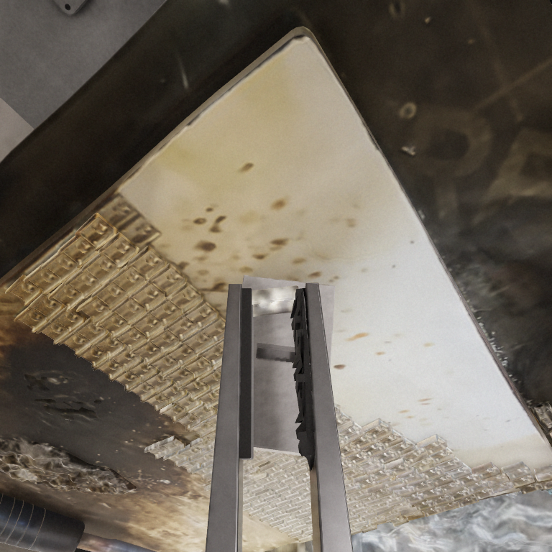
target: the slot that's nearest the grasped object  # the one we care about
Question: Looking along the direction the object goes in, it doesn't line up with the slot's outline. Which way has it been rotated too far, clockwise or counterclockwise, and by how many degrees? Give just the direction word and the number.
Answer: counterclockwise 14
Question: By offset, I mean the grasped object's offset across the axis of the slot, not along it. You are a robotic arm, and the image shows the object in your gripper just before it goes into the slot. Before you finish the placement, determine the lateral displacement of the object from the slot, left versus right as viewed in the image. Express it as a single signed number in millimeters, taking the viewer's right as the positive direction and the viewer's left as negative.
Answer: -2.6 mm
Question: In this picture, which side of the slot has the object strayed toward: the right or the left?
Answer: It has strayed toward the left.
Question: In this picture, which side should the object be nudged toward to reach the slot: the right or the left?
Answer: It should be nudged toward the right.
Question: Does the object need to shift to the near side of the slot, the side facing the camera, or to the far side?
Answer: near
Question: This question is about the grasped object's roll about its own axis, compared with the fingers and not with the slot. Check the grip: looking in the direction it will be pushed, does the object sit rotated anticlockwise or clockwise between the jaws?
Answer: It sits rotated anticlockwise between the jaws.
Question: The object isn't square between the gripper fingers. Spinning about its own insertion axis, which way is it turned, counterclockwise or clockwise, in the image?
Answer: counterclockwise
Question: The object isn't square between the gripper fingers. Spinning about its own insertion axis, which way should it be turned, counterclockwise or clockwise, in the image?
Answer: clockwise
